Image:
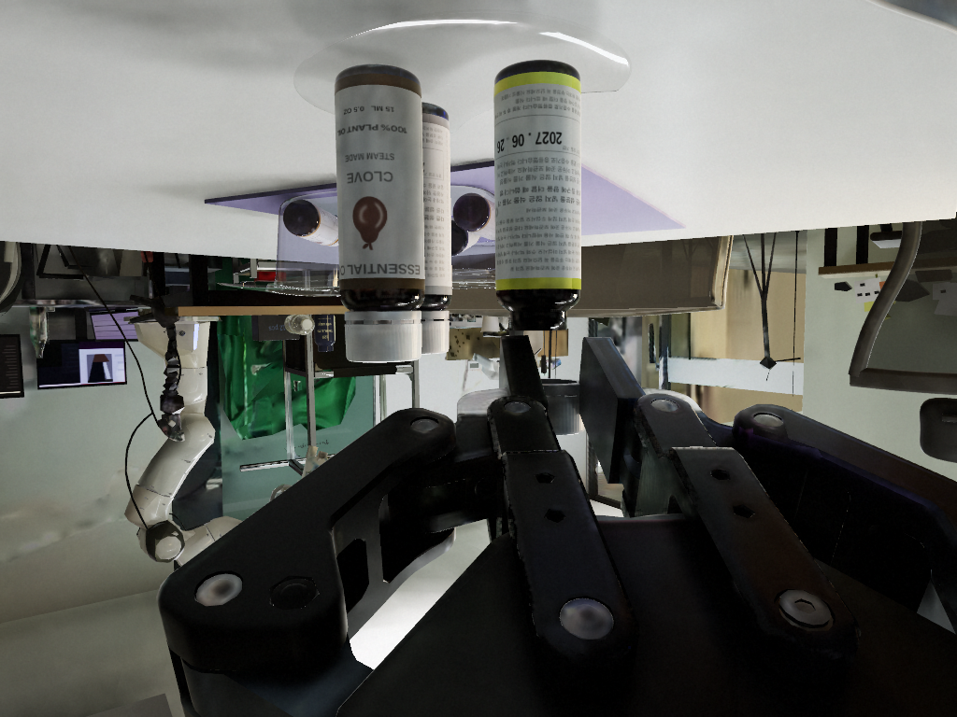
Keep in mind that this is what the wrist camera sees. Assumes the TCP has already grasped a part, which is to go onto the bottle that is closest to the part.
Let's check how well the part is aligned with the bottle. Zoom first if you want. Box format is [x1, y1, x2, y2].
[490, 310, 610, 430]
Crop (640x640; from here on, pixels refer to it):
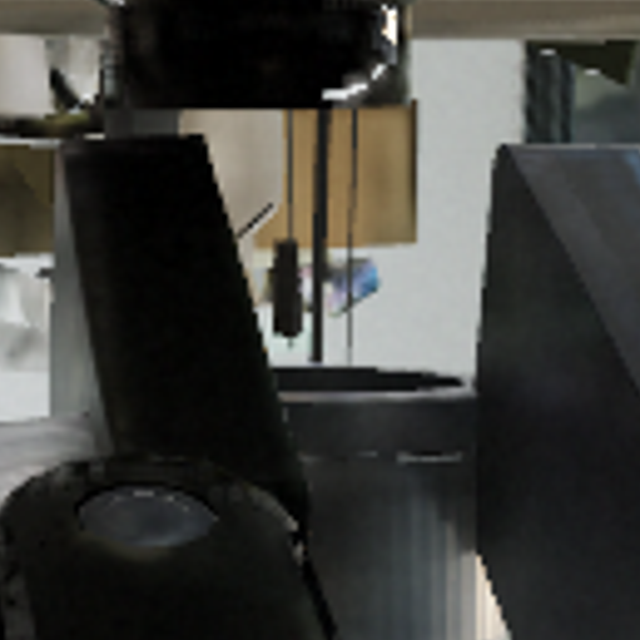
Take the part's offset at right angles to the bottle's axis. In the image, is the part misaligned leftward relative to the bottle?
No
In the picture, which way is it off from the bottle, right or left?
right
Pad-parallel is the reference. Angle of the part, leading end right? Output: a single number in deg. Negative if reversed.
1
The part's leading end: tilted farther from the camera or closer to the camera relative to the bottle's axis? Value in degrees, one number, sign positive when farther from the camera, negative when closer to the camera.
1
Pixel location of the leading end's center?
(310,379)
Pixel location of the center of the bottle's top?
(257,105)
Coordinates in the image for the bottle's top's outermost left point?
(105,107)
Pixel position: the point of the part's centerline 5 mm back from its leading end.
(309,473)
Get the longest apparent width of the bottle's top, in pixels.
303
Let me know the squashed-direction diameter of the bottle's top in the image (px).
9
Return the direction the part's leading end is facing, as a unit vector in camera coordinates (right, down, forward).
[0.01, -1.00, -0.05]
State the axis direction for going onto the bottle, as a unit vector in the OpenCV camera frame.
[-0.01, -1.00, -0.07]
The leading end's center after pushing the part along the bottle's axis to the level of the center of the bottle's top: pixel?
(309,105)
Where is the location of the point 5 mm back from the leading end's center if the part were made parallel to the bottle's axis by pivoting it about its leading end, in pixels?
(310,472)
